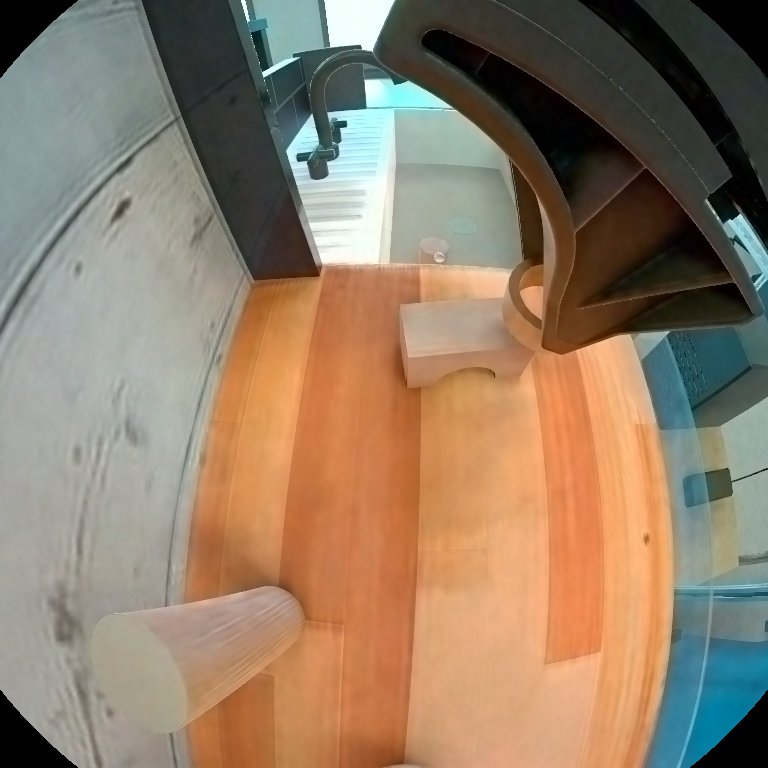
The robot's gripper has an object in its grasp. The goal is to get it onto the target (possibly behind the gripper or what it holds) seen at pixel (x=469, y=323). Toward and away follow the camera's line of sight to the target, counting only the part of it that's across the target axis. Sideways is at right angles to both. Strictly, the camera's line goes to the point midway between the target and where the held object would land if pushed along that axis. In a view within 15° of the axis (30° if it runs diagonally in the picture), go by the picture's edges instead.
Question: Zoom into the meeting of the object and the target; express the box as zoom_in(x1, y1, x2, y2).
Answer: zoom_in(240, 120, 710, 590)
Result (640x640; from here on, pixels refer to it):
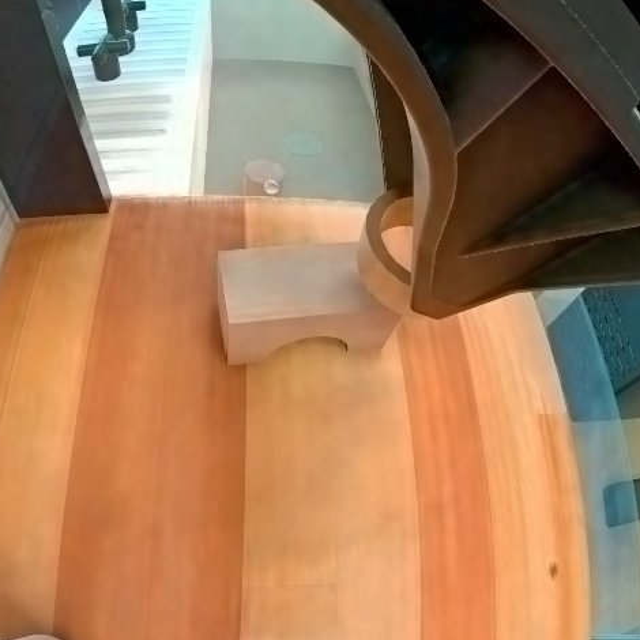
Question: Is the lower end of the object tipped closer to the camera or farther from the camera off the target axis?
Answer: farther
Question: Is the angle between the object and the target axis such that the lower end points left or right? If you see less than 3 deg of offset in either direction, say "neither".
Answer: neither
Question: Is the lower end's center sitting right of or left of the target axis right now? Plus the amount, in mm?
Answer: right, 29.4 mm
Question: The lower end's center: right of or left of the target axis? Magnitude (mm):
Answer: right, 29.4 mm
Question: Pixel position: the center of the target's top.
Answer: (312, 277)
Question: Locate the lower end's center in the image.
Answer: (415, 264)
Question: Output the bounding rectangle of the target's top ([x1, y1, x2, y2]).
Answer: [216, 239, 408, 324]
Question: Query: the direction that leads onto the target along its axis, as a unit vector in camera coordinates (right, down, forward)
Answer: [0.05, 0.45, 0.89]
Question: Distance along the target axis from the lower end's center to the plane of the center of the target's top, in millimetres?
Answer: 11.7 mm
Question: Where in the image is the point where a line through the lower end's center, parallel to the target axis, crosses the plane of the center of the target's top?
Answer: (404, 285)
